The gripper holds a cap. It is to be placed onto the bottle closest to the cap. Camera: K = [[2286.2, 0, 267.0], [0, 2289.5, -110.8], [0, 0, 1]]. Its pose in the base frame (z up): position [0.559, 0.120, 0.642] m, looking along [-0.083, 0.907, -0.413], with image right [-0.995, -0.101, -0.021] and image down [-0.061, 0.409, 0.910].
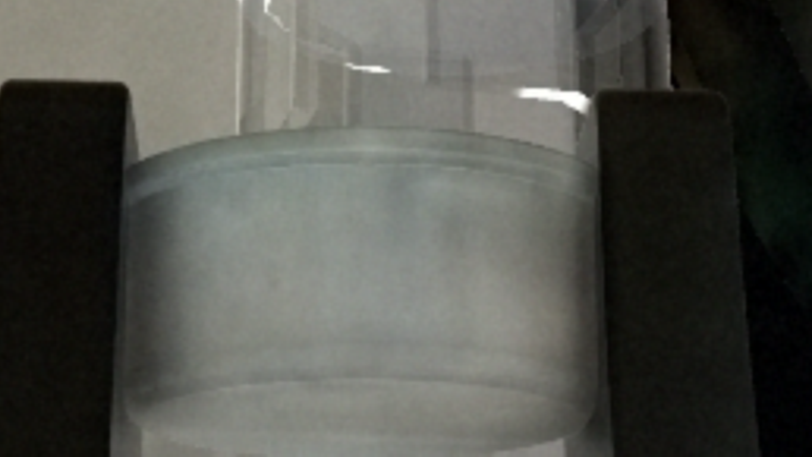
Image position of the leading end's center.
(360, 201)
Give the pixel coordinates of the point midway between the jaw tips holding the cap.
(362, 147)
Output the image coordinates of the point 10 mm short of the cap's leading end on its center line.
(361, 379)
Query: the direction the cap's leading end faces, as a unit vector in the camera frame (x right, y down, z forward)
[0.01, -0.92, 0.40]
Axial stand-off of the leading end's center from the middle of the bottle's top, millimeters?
4.1 mm
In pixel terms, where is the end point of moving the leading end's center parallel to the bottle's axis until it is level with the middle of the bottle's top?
(360, 133)
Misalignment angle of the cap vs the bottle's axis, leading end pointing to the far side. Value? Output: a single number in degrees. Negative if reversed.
-1
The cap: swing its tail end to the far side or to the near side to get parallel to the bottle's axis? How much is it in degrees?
1° to the near side
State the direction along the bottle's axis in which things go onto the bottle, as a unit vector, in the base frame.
[0.00, 0.00, -1.00]
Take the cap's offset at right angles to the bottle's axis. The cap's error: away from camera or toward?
Toward the camera.
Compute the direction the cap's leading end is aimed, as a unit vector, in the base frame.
[0.01, -0.02, -1.00]
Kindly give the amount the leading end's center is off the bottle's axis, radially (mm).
5.7
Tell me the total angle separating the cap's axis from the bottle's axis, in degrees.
1
